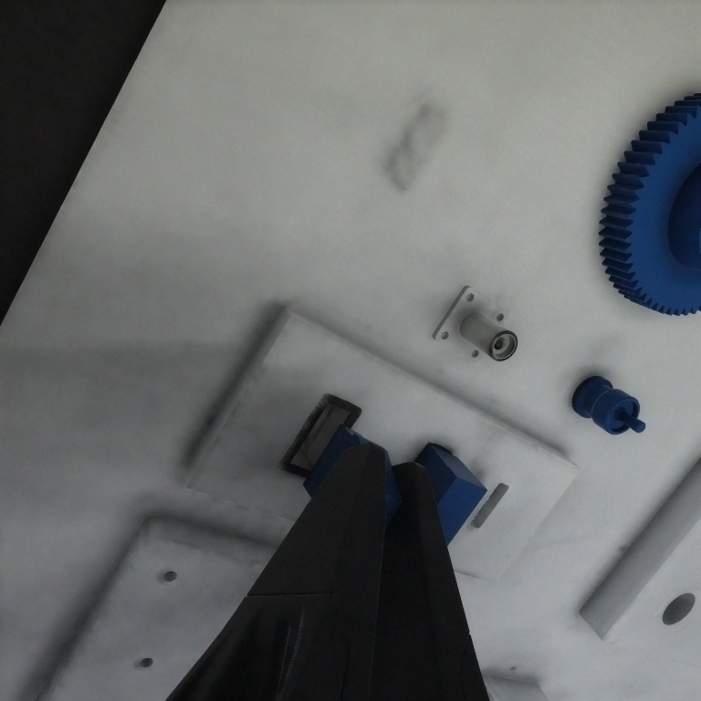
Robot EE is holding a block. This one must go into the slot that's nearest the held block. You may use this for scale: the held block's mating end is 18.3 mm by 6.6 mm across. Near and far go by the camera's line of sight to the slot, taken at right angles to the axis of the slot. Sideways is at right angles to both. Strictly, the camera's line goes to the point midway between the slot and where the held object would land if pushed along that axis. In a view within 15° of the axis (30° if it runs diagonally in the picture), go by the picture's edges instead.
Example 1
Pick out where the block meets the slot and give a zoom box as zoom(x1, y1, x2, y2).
zoom(250, 350, 390, 490)
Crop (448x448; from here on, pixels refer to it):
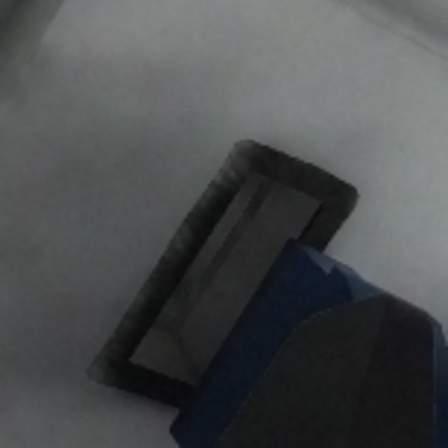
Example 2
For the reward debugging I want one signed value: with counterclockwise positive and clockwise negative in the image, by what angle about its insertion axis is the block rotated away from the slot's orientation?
-3°
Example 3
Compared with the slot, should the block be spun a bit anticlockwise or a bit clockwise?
anticlockwise
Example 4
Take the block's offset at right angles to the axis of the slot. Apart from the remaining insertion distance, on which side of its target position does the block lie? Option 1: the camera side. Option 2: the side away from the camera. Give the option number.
2
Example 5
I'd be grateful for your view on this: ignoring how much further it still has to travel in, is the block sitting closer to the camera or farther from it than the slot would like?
farther
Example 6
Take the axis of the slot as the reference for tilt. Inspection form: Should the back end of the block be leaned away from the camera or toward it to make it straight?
The back end should be leaned 4° away from the camera.
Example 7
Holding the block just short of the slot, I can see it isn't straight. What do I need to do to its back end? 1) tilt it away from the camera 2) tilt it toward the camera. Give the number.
1
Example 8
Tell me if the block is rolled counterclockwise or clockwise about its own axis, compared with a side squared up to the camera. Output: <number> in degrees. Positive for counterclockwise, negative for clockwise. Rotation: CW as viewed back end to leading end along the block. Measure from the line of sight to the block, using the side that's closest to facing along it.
22
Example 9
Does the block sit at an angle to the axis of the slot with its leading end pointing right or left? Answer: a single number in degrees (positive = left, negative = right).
6
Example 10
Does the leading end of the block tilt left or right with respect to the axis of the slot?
left
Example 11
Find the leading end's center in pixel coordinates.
(260, 348)
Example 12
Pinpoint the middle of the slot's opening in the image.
(226, 284)
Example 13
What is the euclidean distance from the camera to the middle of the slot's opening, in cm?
14.3 cm
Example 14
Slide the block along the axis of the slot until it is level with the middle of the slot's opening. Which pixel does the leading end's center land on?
(245, 321)
